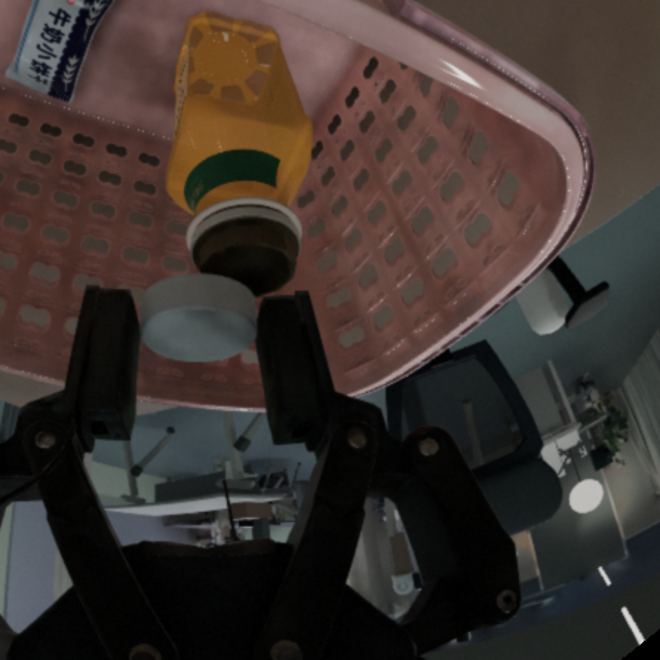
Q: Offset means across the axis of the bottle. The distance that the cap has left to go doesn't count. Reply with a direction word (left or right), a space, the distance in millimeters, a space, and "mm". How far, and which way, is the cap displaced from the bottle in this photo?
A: left 17.5 mm
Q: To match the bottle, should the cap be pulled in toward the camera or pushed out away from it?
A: Pulled in
